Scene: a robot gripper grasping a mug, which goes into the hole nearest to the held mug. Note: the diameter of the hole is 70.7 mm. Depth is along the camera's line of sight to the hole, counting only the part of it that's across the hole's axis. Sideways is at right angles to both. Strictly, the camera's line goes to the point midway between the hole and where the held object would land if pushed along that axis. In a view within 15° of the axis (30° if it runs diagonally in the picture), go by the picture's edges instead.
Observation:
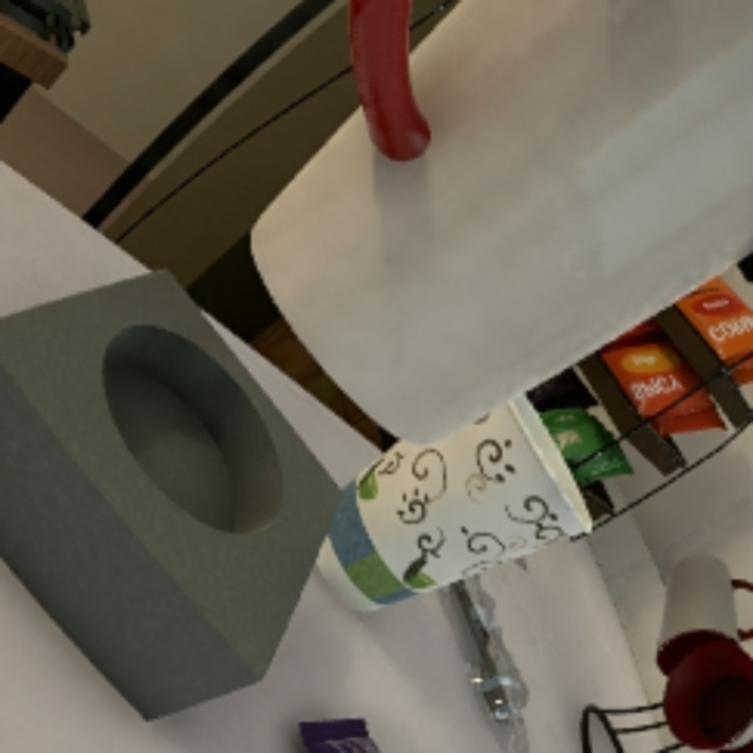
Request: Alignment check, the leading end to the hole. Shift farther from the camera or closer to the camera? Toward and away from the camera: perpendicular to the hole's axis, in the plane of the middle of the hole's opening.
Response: Farther
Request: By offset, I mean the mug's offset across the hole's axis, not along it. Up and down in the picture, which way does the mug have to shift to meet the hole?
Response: Up
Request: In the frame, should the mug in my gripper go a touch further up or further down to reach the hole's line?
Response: up
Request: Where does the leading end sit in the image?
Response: (348, 330)
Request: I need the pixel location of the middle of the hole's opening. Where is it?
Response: (201, 423)
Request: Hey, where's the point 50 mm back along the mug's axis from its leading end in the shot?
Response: (515, 195)
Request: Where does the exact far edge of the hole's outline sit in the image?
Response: (244, 391)
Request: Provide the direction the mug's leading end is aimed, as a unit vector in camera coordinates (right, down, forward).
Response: [-0.68, 0.55, 0.48]
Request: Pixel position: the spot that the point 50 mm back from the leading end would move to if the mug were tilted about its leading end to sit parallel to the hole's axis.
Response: (520, 202)
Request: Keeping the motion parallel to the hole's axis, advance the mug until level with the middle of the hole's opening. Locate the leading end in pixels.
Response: (192, 447)
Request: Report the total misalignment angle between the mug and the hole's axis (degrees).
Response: 2 deg
